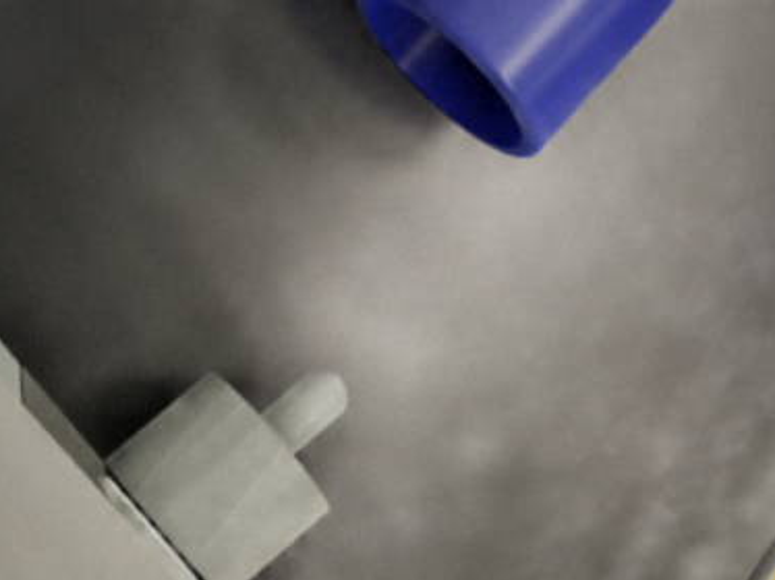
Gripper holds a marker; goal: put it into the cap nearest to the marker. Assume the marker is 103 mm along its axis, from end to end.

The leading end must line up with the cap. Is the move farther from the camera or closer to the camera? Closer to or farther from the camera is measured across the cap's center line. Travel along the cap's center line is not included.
Closer
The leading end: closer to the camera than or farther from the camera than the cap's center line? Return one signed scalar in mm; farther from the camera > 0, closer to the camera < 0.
4.0
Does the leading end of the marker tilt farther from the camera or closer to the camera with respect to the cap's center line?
Farther
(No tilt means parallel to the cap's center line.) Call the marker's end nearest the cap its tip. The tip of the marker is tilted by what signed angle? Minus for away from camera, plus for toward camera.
-8.6°
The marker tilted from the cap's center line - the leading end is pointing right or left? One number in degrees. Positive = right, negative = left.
7.5
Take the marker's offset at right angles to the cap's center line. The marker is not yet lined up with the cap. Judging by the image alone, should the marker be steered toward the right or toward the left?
Toward the left
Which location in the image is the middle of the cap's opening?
(443, 75)
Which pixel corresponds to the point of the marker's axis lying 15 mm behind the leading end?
(191, 507)
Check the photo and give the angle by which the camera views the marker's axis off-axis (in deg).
79.8 degrees
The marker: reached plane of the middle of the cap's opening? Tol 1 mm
No
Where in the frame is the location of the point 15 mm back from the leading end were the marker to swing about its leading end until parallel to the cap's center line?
(210, 523)
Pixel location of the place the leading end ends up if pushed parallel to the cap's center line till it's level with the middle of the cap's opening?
(527, 172)
